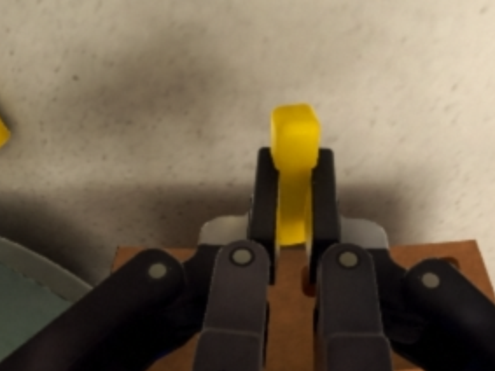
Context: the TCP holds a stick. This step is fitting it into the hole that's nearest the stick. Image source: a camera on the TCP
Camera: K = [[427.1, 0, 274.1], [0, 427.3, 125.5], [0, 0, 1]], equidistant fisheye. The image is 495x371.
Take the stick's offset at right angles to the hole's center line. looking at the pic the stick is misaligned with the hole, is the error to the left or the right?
to the left
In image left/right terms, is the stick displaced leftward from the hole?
Yes
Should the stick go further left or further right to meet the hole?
right
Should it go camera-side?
Yes.
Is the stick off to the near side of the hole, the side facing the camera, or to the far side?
far
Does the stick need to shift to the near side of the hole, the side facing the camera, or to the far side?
near
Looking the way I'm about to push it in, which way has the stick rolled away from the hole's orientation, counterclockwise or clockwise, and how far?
Counterclockwise, 11°.
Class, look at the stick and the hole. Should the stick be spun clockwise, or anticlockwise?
clockwise
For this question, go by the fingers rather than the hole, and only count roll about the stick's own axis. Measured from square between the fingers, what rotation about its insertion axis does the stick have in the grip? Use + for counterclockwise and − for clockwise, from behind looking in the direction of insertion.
14°
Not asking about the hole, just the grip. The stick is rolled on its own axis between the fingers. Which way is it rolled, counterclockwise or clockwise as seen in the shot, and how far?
Counterclockwise, 14°
